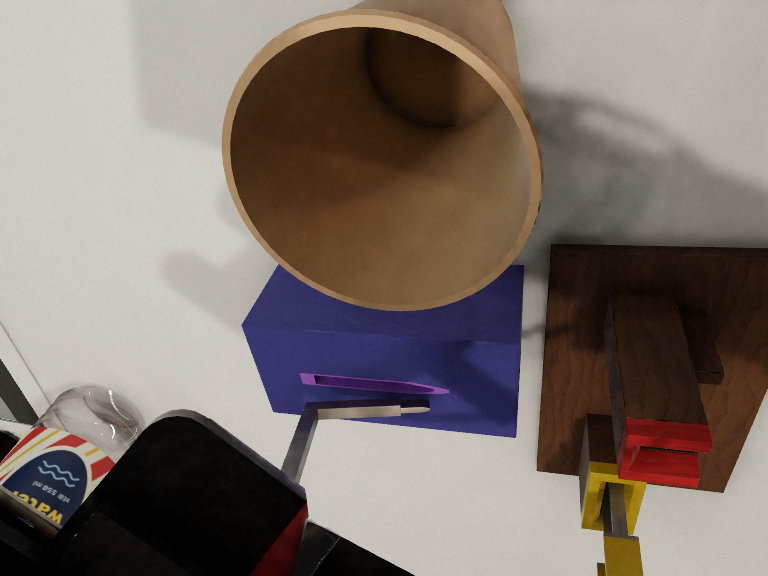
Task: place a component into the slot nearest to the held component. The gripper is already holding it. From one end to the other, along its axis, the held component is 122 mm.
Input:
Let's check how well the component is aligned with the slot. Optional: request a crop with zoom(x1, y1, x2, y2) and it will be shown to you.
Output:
zoom(230, 296, 510, 576)
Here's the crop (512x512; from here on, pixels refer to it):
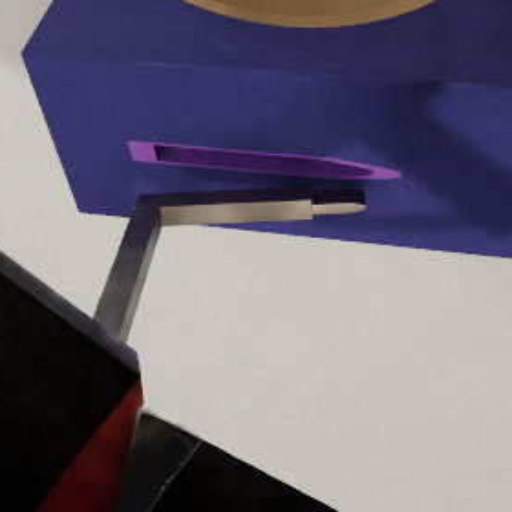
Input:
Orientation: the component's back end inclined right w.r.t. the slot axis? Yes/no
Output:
Yes
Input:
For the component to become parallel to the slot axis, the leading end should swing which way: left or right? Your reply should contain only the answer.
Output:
Right
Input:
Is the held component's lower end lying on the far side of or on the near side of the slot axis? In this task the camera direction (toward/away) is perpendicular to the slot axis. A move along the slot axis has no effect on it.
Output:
Far side
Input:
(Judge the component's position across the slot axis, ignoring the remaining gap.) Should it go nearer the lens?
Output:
Yes
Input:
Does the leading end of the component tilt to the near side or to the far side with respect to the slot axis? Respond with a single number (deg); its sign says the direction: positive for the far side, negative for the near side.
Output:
27
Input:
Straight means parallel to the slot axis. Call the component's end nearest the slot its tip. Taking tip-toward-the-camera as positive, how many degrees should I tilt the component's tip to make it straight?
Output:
27 degrees
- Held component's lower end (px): (251, 198)
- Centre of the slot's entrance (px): (261, 162)
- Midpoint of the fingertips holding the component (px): (82, 393)
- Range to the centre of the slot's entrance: 24.1 cm
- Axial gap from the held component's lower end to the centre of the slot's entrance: 7.2 mm
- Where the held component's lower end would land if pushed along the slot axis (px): (259, 174)
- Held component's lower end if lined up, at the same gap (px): (253, 186)
